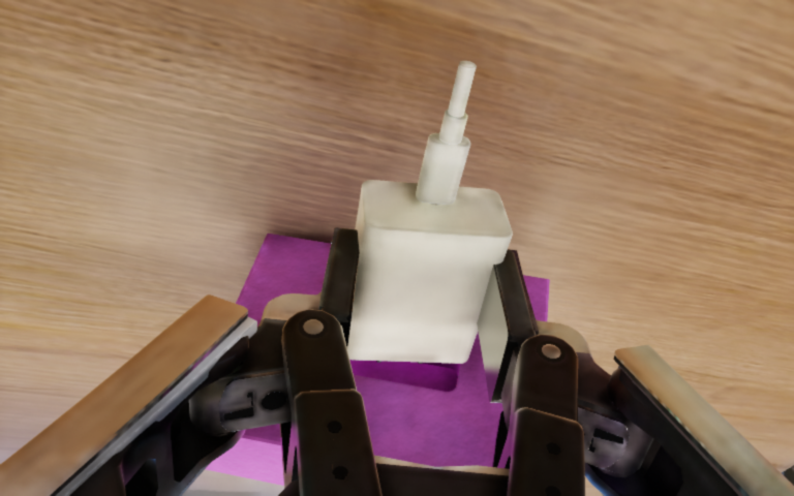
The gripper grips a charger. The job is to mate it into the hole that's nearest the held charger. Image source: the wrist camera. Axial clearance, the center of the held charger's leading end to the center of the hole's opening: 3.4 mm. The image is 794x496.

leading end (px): (398, 355)
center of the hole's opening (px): (399, 352)
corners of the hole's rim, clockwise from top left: (348, 314), (464, 334), (455, 393), (331, 370)
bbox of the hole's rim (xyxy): [331, 314, 464, 393]
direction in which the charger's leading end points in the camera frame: [-0.16, 0.76, 0.63]
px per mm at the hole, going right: 3.2
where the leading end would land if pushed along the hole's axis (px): (398, 362)
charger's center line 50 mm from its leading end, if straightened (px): (404, 244)
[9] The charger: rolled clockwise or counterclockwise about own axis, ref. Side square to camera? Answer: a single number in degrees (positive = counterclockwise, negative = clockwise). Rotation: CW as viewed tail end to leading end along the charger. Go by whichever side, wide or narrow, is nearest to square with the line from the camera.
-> 16
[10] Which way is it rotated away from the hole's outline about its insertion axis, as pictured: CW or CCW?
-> CCW
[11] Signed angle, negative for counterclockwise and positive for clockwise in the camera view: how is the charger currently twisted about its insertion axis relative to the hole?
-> -16°
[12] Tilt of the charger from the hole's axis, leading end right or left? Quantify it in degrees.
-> left, 8 deg
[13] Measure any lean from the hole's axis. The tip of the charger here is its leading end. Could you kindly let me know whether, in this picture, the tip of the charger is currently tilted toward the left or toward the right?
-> The tip is tilted toward the left.
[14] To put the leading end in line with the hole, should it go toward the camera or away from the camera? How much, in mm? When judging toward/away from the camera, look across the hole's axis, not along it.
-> away, 3.6 mm
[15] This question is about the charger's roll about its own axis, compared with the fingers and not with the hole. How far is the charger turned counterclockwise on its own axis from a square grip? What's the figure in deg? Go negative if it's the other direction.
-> 7
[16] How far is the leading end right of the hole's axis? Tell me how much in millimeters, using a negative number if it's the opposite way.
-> -0.3
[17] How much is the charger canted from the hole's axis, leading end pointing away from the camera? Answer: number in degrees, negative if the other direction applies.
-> -8
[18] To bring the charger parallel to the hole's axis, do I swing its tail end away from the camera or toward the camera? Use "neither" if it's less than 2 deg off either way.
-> toward
